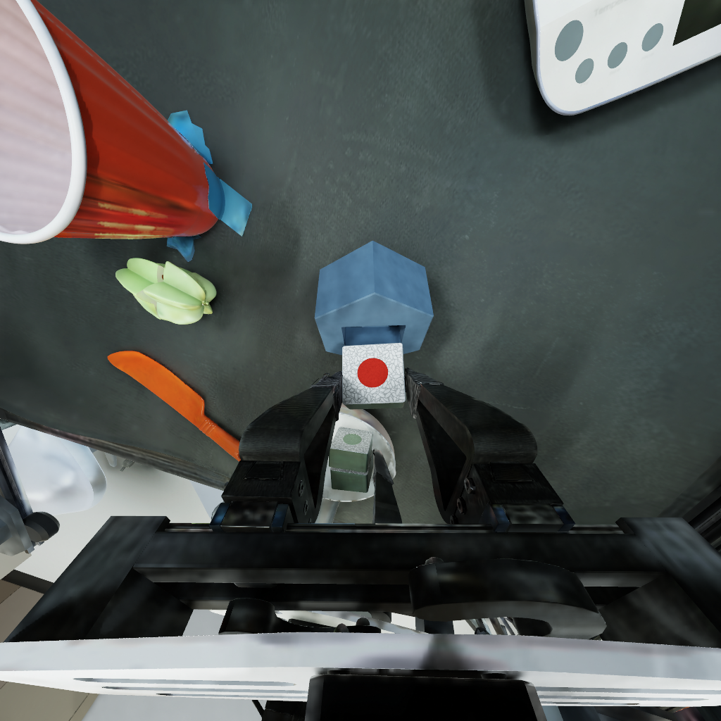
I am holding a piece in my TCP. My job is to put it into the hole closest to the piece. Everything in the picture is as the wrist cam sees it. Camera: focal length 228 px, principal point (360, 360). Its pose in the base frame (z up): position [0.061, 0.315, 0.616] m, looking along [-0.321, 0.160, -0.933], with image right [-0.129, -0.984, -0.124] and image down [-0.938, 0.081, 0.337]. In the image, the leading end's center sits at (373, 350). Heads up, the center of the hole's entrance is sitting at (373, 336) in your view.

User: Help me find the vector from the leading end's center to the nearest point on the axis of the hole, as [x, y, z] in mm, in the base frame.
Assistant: [3.7, -0.9, 3.6]

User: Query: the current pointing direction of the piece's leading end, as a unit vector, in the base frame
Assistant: [0.77, -0.02, -0.64]

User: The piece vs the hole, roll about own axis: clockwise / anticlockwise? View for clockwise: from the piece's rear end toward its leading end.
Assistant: Anticlockwise

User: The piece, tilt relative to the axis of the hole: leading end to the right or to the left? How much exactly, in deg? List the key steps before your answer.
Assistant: Leading end at (373, 350)
30 mm back along its center line: (373, 395)
If it were straight, that would be at (374, 393)
The difference has a component of 0.5 px to the left
At about 1.63 px/mm, that's 0.5 / 1.63 = 0.3 mm
Its rear end leans asin(0.3 / 30) = 1° that way, so its leading end points to the right
Answer: Right, 1°

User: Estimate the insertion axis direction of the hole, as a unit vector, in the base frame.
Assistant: [0.70, 0.00, -0.72]

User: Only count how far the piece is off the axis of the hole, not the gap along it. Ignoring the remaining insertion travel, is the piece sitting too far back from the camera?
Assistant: Yes.

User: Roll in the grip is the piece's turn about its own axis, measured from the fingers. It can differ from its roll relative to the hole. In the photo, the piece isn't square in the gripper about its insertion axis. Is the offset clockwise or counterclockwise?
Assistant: Counterclockwise

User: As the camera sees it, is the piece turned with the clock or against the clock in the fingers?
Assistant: against

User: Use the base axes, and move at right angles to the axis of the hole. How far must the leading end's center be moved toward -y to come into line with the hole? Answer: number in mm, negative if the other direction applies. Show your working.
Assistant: Move to the right ≈ 0.3 mm, along [-0.08, -0.99, -0.08]
Move further from the camera ≈ -5.2 mm, along [-0.71, 0.12, -0.69]
y: 0.3 × -0.99 + -5.2 × 0.12 = -0.9 mm
Answer: 0.9

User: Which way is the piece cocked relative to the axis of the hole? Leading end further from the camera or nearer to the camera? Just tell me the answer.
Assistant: Nearer

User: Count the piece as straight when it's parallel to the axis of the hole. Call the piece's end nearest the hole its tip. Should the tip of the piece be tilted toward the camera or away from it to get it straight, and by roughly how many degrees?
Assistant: Away from the camera, 6°

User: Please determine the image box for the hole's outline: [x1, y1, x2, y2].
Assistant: [341, 325, 405, 346]

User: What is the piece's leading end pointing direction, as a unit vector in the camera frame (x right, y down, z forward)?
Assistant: [0.00, -0.94, 0.35]

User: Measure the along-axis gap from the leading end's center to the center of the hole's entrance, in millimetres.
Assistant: 8.0 mm

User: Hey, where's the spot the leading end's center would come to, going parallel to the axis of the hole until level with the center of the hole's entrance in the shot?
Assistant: (372, 340)

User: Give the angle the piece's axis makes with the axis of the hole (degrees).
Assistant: 6°
